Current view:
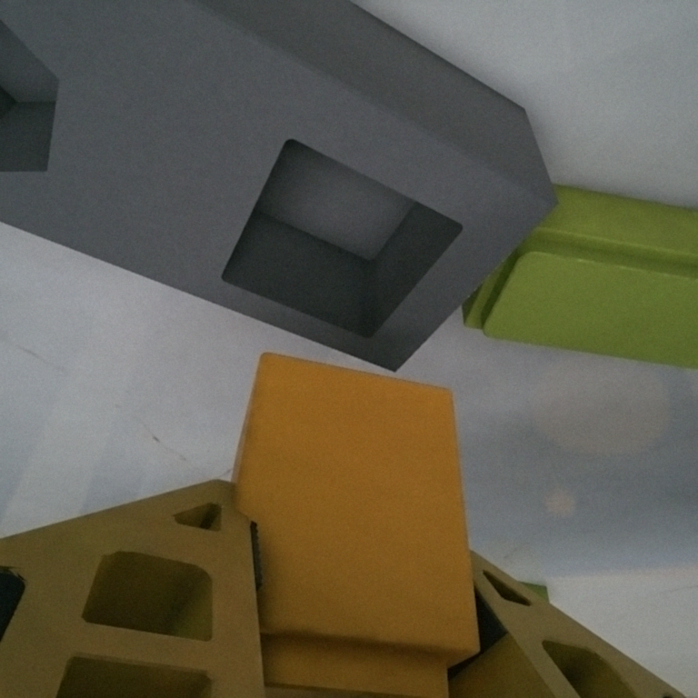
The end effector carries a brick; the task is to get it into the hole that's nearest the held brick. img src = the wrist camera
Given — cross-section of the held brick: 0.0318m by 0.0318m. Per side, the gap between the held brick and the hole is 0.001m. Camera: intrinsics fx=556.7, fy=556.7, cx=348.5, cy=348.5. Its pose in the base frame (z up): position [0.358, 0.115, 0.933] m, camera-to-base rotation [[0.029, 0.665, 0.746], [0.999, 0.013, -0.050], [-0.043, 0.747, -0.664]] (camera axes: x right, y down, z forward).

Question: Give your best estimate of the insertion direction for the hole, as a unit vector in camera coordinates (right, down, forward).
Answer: [0.04, -0.75, 0.66]

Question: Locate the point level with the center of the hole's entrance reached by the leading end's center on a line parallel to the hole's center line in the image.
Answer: (342, 322)

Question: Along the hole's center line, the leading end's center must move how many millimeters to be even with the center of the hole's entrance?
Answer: 25.2 mm

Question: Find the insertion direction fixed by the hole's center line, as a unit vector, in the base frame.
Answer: [0.00, 0.00, -1.00]

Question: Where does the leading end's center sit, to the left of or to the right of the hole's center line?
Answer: right

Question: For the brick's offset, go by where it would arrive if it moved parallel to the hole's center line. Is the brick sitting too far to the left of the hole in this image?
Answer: No

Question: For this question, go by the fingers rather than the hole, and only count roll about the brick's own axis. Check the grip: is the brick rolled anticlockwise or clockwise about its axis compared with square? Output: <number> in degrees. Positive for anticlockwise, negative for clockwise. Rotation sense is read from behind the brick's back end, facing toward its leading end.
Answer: 13

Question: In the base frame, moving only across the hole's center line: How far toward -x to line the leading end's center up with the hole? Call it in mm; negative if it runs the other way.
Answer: 17.9

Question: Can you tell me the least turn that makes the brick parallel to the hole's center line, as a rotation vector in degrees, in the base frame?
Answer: [0, -1, 0]

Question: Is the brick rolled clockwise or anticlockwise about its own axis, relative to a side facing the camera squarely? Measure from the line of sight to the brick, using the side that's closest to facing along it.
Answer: clockwise

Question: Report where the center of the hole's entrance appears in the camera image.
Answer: (335, 254)

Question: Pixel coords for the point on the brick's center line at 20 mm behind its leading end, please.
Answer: (329, 532)

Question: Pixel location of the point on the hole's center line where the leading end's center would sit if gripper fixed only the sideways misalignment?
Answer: (326, 357)

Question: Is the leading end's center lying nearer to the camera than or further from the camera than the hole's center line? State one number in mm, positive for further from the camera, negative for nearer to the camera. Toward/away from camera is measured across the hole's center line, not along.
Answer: 17.7

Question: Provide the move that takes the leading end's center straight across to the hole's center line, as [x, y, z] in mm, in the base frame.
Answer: [-17.9, -0.7, 0.0]

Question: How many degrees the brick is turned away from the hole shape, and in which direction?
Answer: 12° counterclockwise

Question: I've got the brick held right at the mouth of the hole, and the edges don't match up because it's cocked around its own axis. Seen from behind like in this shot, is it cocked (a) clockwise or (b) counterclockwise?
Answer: b

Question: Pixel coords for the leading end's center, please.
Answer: (335, 423)

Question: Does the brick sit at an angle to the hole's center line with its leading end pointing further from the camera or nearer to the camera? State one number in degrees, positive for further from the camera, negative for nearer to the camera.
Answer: -1

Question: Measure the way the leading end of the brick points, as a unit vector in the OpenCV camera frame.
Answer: [0.04, -0.75, 0.66]

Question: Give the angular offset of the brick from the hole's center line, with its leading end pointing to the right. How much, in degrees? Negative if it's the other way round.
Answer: 0

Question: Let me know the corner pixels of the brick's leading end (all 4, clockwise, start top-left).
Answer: (261, 349), (454, 389), (391, 478), (236, 451)
